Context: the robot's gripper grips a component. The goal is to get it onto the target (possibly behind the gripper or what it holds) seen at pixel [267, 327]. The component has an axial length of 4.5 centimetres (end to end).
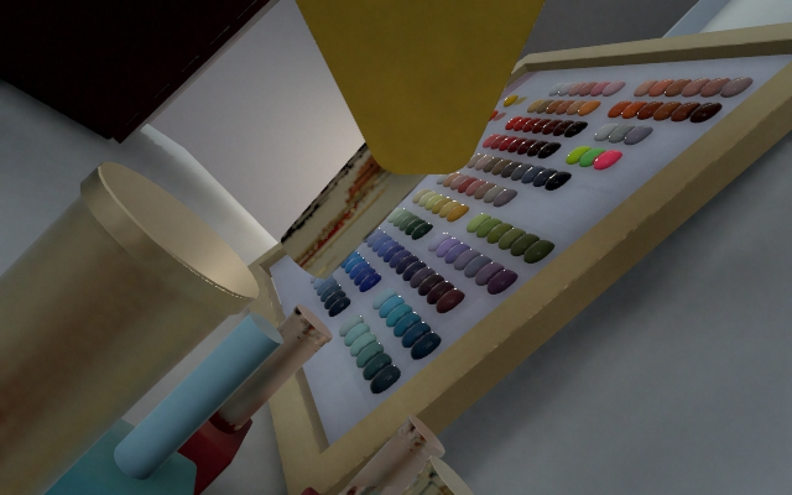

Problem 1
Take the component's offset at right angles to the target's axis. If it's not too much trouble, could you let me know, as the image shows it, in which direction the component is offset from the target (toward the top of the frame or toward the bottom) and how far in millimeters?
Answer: Toward the top of the frame, 4.6 mm
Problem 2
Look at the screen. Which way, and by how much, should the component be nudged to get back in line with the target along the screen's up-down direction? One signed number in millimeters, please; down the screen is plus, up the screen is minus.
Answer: +4.6 mm
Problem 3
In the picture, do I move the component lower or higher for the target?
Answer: Move it lower in the picture.
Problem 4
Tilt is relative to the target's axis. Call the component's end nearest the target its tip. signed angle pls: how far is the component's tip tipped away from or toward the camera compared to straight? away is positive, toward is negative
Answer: +14.3°
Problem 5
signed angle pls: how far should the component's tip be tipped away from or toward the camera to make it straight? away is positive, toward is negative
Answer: -14.3°
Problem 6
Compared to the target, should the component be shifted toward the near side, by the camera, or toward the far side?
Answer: Toward the far side, 3.2 mm.
